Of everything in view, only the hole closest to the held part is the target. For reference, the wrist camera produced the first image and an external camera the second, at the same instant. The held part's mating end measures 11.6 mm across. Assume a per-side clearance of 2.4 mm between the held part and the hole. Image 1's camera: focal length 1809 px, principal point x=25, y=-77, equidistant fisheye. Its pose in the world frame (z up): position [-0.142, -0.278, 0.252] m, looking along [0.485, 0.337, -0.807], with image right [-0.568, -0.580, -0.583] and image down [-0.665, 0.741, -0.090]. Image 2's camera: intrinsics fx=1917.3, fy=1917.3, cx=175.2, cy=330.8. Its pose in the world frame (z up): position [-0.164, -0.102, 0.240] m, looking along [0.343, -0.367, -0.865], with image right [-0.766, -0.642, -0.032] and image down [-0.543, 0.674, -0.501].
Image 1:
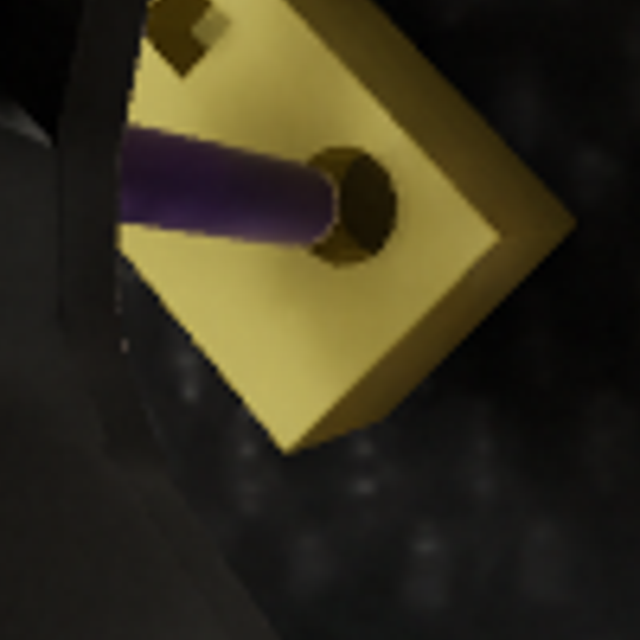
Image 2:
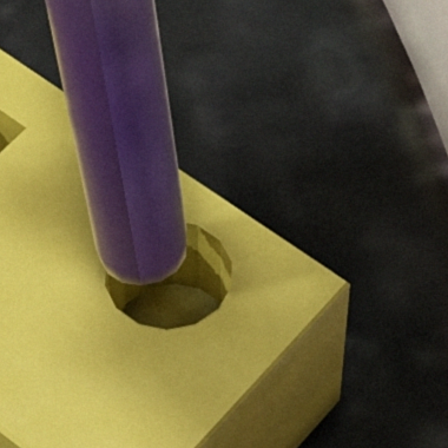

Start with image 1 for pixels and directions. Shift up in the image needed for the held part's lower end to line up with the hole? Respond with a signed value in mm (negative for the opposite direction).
-0.3
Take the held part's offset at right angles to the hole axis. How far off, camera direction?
2.9 mm too far from the camera.
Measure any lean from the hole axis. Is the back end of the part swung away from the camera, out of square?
Yes
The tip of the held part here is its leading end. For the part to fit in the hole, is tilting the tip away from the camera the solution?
Yes
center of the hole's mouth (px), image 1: x=342, y=206
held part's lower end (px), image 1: x=309, y=207
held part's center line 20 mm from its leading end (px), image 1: x=230, y=193
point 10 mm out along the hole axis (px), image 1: x=308, y=209
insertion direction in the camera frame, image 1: [0.58, 0.09, 0.81]
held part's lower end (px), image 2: x=144, y=259
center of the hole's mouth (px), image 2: x=168, y=273
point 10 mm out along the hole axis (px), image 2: x=165, y=230
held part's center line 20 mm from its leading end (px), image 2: x=126, y=151
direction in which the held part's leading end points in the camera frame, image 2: [0.09, 0.60, 0.79]
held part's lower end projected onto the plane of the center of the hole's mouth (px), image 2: x=145, y=276
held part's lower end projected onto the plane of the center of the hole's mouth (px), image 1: x=322, y=205
